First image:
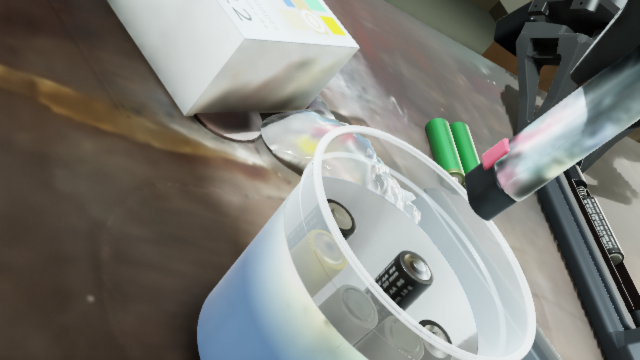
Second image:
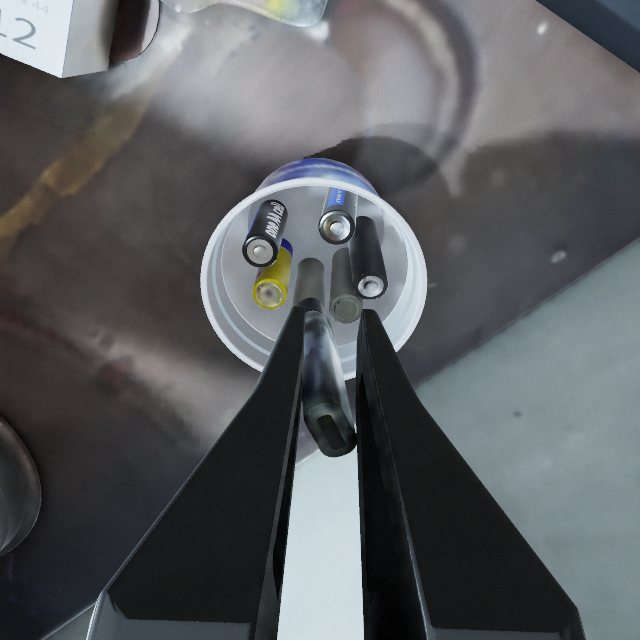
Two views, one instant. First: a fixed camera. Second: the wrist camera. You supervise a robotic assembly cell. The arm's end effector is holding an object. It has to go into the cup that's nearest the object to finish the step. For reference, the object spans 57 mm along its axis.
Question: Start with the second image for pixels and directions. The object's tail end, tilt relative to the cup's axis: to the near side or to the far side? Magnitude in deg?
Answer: 1° to the near side
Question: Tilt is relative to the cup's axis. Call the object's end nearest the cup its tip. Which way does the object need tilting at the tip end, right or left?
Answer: Right
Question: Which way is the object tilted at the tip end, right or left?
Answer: Left
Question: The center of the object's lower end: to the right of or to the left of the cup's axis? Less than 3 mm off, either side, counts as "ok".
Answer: ok
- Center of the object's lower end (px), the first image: (475, 198)
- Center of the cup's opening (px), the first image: (431, 234)
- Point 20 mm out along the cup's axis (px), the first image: (481, 190)
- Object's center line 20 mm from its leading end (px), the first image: (536, 154)
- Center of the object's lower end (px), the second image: (313, 318)
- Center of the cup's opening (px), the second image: (313, 292)
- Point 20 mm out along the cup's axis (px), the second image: (312, 319)
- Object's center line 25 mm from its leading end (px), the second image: (320, 359)
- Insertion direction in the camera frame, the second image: [0.01, -0.48, 0.88]
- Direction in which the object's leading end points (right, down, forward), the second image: [-0.08, -0.48, 0.88]
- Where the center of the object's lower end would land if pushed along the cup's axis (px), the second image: (314, 294)
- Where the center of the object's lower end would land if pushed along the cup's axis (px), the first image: (431, 236)
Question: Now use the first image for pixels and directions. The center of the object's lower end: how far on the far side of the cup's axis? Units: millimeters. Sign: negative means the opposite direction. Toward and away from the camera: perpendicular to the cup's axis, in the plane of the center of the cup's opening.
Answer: -0.9
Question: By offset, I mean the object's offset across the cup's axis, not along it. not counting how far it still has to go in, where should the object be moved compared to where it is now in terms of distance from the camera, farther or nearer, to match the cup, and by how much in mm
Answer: farther, 0.9 mm
